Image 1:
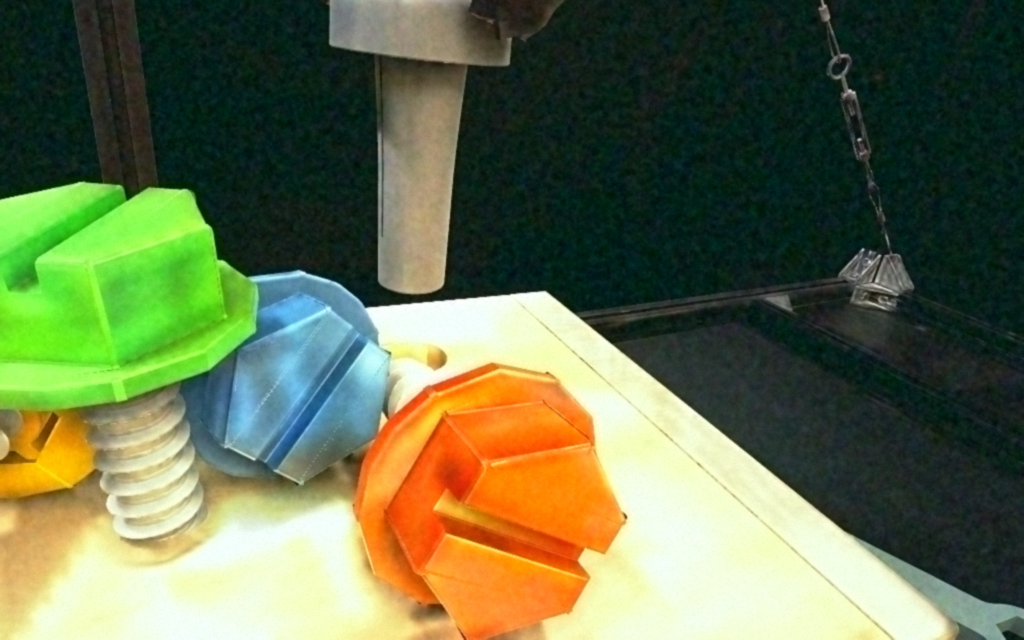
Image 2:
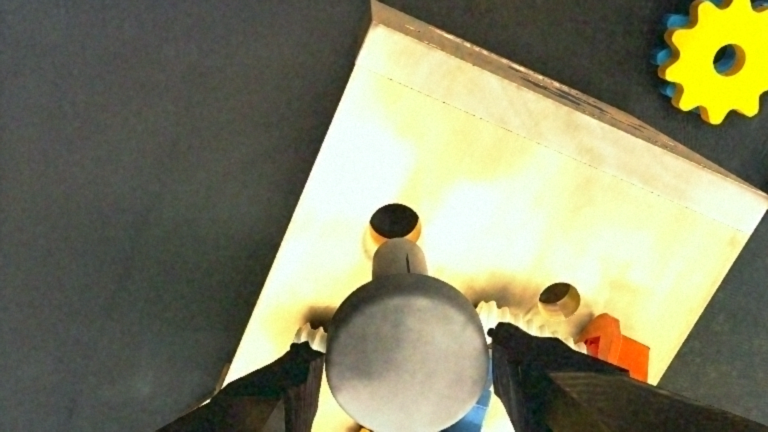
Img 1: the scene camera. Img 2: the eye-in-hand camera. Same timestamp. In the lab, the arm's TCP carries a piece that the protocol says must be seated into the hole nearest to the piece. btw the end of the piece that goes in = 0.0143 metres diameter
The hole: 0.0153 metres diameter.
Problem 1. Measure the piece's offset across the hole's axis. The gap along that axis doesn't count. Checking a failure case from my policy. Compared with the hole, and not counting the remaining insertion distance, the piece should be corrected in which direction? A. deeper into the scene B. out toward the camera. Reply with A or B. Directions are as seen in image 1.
A
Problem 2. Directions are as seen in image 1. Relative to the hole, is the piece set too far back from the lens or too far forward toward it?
Too far forward toward the lens, 1.9 mm.
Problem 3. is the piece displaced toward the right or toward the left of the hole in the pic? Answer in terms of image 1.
toward the left
